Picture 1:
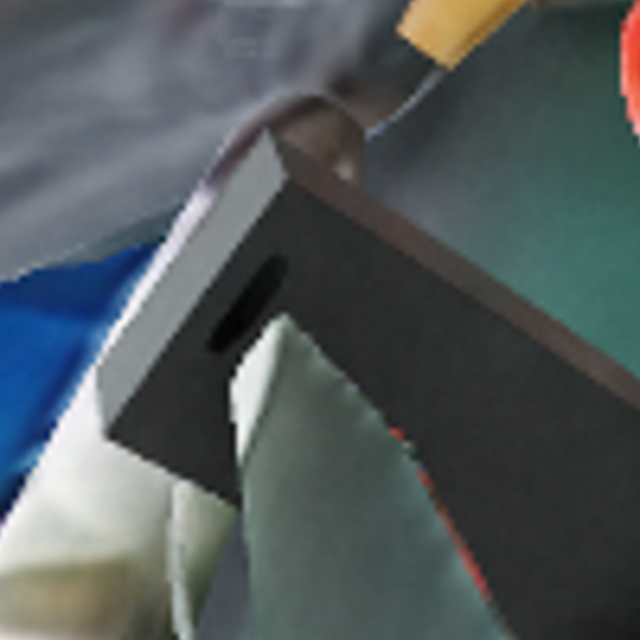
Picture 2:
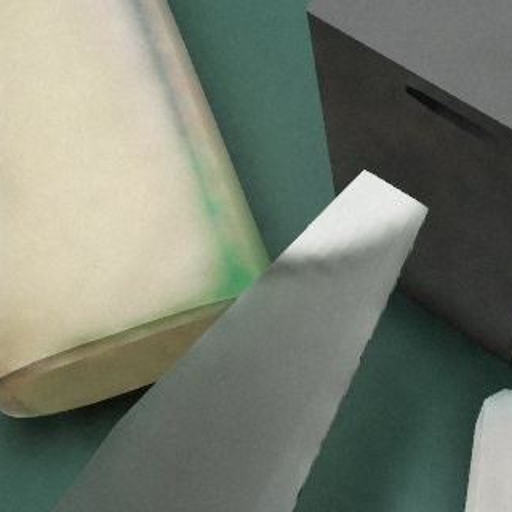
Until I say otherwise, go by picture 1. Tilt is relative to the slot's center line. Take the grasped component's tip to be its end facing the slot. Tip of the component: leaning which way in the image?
Left
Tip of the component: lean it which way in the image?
Right
